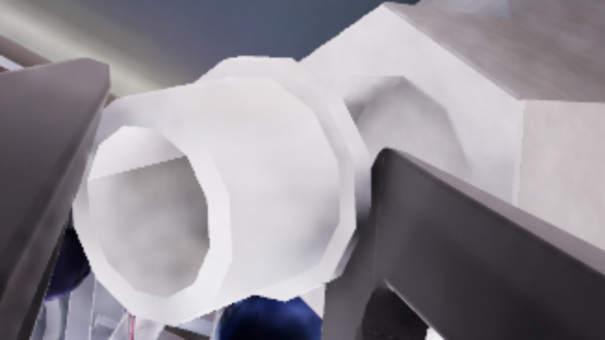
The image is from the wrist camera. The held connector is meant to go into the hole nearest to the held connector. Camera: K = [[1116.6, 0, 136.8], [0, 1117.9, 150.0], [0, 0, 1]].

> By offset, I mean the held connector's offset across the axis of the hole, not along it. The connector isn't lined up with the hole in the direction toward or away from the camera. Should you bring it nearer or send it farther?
Farther

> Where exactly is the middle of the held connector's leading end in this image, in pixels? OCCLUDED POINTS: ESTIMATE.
[271, 175]

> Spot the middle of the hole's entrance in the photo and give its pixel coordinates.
[371, 183]

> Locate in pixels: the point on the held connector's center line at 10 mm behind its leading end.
[201, 195]

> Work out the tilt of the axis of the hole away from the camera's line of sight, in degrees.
36

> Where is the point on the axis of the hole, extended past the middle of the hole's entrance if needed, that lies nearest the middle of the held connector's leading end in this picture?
[249, 188]

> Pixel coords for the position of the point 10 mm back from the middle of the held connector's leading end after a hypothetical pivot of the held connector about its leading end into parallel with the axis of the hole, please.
[198, 177]

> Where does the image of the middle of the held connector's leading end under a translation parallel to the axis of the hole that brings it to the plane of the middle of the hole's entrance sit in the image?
[392, 171]
